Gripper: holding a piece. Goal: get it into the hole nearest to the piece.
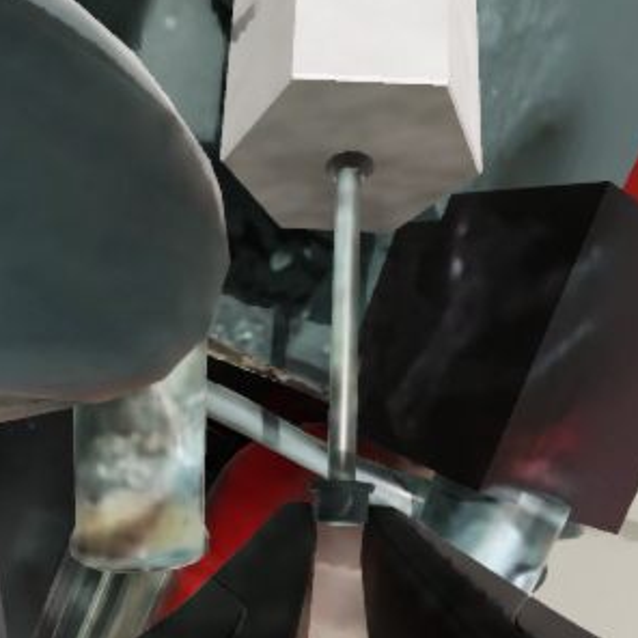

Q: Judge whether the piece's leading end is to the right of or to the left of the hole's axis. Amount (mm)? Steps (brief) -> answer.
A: Leading end at (348, 172), hole at (349, 167)
Gap along the axis ≈ 1.2 mm
Pushed straight in, it lands at (348, 166)
Its miss has a component of 1.2 px left
Scale that way ≈ 5.83 px/mm
Offset = 1.2 / 5.83 = 0.2 mm
So: Left, 0.2 mm

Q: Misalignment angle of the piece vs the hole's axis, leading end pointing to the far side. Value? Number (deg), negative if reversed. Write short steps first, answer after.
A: If it were straight, the piece would be seen about 53° from end-on
It's seen about 57° from end-on
Its rear end leans 57 - 53 = 4° to the far side, so its leading end points to the near side
So: -4

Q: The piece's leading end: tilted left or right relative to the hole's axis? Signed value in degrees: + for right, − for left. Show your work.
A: Leading end at (348, 172)
50 mm back along its center line: (341, 456)
If it were straight, that would be at (340, 451)
The difference has a component of 1.8 px right
At about 6.48 px/mm, that's 1.8 / 6.48 = 0.3 mm
Its rear end leans asin(0.3 / 50) = 0° that way
So: 0
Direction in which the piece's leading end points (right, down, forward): [0.05, -0.98, 0.19]
